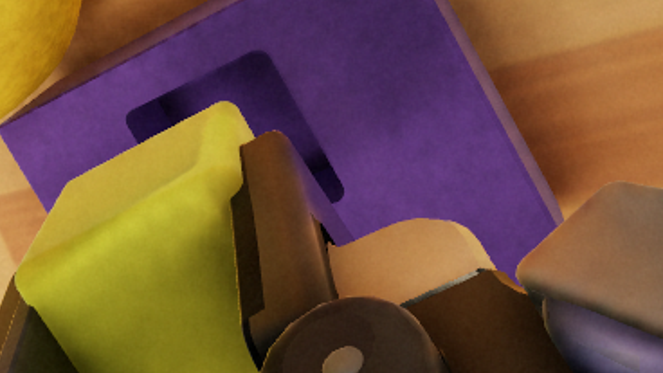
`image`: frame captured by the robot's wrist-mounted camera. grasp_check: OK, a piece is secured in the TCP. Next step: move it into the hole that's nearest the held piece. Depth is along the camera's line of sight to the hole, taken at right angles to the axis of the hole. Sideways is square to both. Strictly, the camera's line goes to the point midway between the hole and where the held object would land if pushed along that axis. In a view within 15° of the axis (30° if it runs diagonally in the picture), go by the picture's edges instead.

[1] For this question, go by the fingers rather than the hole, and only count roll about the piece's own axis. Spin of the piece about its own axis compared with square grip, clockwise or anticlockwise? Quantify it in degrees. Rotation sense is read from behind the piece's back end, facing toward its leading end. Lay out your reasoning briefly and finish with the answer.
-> Across its leading end, its midline runs from (111, 261) to (279, 178)
Square in the fingers, that would run from (113, 264) to (277, 174)
So it's rolled about 2° clockwise
Answer: clockwise, 2 degrees

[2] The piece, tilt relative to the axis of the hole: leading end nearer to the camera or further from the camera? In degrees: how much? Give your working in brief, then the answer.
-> Leading end at (193, 220)
20 mm back along its center line: (184, 290)
If it were straight, that would be at (151, 299)
The difference has a component of 21.5 px nearer to the camera
At about 6.55 px/mm, that's 21.5 / 6.55 = 3.3 mm
Its back end leans asin(3.3 / 20) = 9° that way, so its leading end points further from the camera
Answer: further, 9 degrees
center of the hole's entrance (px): (230, 154)
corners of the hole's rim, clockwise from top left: (121, 115), (263, 45), (349, 197), (201, 252)
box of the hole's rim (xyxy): [121, 45, 349, 252]
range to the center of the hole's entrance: 13.8 cm
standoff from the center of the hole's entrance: 25.0 mm
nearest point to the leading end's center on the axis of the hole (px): (194, 223)
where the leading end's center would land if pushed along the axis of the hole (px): (229, 152)
